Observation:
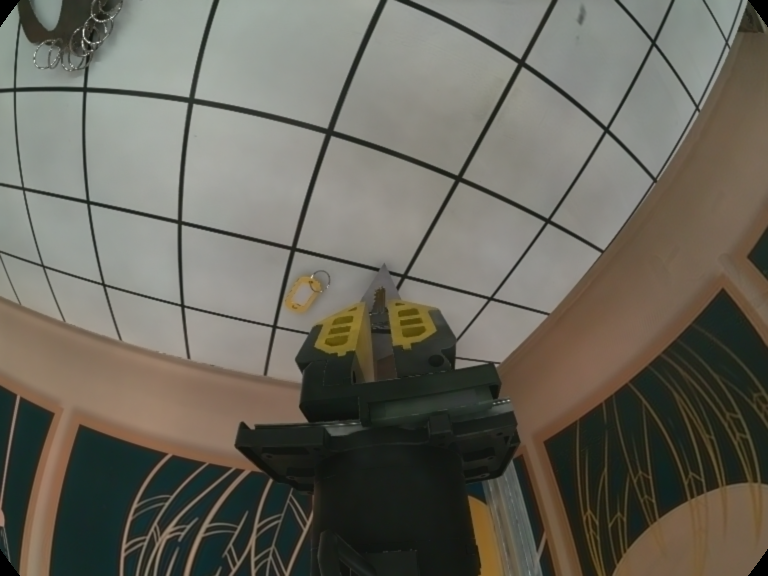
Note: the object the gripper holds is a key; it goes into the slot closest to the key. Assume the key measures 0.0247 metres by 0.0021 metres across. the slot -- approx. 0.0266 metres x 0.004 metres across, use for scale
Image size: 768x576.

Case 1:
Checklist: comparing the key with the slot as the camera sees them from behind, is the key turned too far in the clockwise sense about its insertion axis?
No
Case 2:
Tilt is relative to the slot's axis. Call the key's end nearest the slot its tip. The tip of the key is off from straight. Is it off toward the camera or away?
away
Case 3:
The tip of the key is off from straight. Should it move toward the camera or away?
toward
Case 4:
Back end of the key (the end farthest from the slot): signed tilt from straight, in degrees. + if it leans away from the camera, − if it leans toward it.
-17°
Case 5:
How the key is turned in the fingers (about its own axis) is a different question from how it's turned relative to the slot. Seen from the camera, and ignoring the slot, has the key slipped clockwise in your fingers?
No
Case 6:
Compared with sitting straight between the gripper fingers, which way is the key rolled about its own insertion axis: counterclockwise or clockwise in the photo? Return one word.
counterclockwise
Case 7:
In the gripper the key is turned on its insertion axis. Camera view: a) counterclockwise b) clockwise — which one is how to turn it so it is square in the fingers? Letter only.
b
